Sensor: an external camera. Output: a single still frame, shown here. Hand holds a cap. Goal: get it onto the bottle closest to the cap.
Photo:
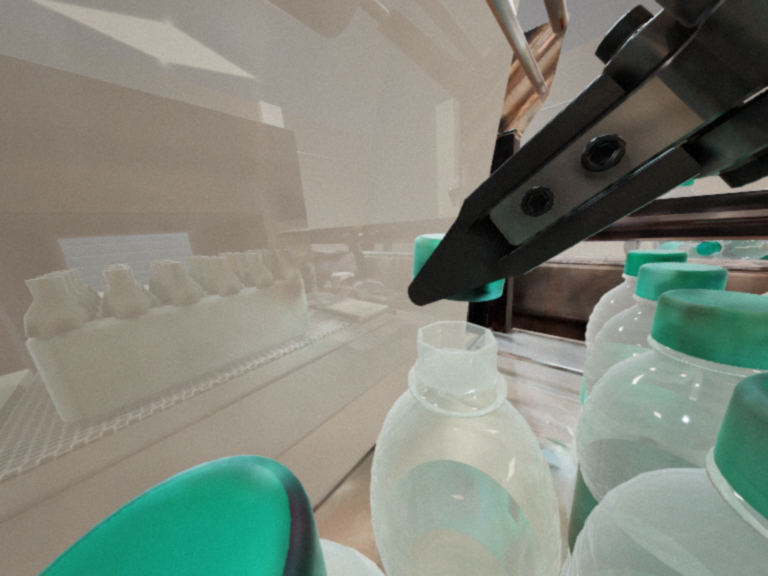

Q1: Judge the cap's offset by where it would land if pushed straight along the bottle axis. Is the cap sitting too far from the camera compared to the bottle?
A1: Yes

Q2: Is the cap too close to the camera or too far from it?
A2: Too far

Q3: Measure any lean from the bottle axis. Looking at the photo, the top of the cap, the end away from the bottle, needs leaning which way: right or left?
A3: left

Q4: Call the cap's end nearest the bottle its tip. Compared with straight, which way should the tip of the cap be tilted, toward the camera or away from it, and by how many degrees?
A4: Toward the camera, 2°

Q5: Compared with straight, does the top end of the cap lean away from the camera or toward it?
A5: toward

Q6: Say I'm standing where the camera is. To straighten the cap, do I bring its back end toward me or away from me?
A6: Away
